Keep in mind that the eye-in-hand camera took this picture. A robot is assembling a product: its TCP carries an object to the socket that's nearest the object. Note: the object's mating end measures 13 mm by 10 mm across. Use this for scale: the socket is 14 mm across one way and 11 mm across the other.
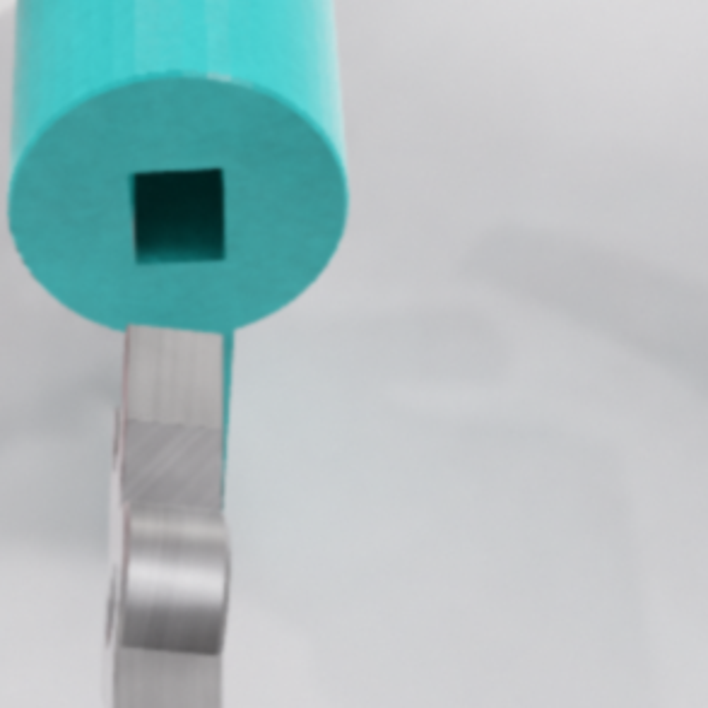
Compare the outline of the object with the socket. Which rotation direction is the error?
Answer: Clockwise
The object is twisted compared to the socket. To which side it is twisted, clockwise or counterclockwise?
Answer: Clockwise
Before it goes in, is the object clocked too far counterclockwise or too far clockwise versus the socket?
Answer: clockwise
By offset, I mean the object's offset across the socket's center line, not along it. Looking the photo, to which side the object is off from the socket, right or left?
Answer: Left
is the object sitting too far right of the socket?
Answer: no
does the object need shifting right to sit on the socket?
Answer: yes
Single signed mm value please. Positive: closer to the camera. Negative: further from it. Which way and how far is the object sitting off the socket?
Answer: 8.5
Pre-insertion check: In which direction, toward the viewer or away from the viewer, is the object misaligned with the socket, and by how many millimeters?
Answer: Toward the viewer, 8.5 mm
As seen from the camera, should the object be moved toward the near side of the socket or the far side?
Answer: far
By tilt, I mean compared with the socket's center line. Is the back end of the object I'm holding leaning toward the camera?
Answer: Yes.
